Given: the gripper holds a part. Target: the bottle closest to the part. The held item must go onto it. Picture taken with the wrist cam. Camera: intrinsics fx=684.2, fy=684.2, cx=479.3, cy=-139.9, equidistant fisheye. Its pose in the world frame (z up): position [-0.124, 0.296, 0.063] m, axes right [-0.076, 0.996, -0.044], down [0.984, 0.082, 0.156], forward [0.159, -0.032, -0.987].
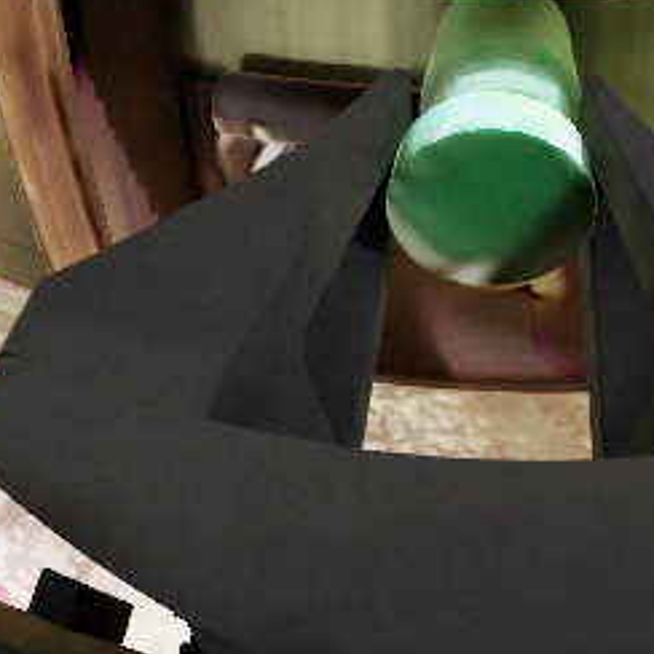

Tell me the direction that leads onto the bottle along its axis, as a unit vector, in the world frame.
[0.00, 0.00, -1.00]

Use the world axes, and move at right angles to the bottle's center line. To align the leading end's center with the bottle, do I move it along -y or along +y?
+y

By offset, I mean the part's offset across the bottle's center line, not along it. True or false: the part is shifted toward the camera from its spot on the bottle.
True

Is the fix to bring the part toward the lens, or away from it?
Away from the lens, 2.1 mm.
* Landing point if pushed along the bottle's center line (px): (494, 140)
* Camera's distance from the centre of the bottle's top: 11.7 cm

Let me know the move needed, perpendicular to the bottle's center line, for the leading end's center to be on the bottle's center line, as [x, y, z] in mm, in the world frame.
[2.0, 1.1, 0.0]

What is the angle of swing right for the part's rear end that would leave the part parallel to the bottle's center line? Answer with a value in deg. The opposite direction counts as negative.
-1
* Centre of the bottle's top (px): (499, 150)
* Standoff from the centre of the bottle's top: 9.4 mm
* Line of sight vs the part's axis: 35°
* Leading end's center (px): (492, 172)
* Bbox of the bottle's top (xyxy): [424, 86, 574, 207]
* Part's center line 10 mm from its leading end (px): (491, 211)
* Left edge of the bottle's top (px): (423, 146)

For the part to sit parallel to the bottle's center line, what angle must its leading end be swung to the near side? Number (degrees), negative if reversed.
0
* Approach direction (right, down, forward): [0.04, -0.16, 0.99]

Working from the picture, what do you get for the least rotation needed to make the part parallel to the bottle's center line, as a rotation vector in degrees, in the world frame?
[1, 0, 0]
